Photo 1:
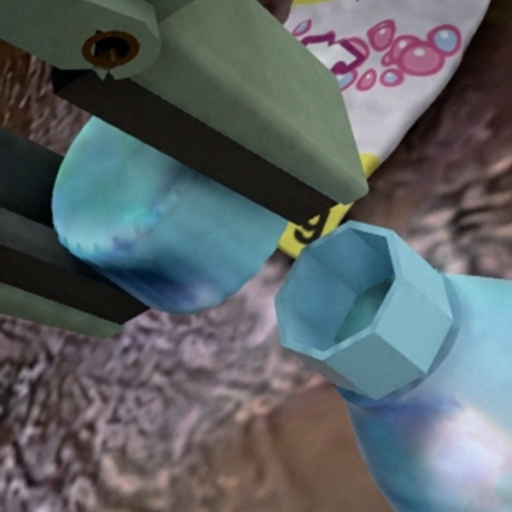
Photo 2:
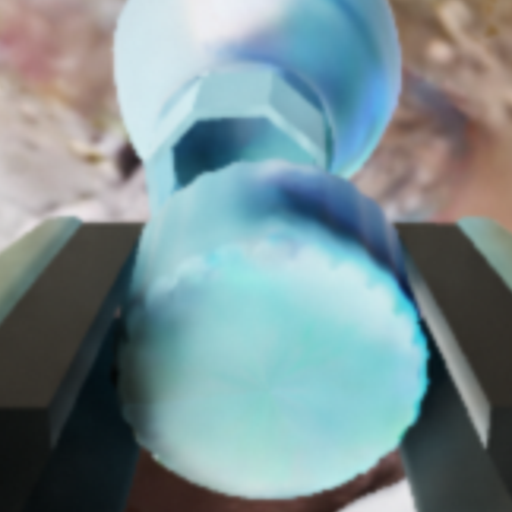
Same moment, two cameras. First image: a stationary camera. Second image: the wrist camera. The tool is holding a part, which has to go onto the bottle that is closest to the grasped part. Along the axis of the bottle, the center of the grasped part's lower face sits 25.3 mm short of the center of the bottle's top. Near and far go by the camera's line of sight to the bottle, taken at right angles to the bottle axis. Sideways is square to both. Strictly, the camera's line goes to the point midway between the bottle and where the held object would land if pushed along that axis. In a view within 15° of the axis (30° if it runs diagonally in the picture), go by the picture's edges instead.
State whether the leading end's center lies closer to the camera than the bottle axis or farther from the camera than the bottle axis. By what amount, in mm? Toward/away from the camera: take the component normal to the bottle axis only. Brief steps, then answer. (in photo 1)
Photo 1: leading end at [215, 224], bottle at [336, 288]
Photo 2: leading end at [270, 285], bottle at [237, 192]
Let g be the gap along the axis, d the offset away from photo 1's camera, and s the offset downward in photo 1
s ≈ 4.2 mm
In photo 1 it looks 20.5 mm out along the axis: 0.74 g + 0.68 d - 0.01 s = 20.5
In photo 2 it looks 5.1 mm across the axis (right is positive): 0.66 d + 0.75 s = 5.1
Solving: g = 25.0 mm, d = 3.0 mm
Answer: Farther, 3.0 mm
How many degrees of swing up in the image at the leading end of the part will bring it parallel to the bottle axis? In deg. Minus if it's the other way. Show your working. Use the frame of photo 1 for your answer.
Leading end at [215, 224]
10 mm back along its center line: [170, 191]
If it were straight, that would be at [172, 190]
The difference has a component of 1.2 px down in the image
At about 6.77 px/mm, that's 1.2 / 6.77 = 0.2 mm
Its back end leans asin(0.2 / 10) = 1° that way, so its leading end points up in the image
Answer: -1
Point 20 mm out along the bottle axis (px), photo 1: [263, 227]
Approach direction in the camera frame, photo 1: [0.50, 0.47, 0.73]
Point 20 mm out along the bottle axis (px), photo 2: [227, 262]
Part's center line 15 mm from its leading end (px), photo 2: [270, 362]
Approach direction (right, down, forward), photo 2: [-0.02, -0.60, 0.80]
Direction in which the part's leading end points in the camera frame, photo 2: [-0.05, -0.60, 0.80]
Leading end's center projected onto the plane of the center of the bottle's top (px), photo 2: [274, 193]
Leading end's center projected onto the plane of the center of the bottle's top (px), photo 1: [311, 300]
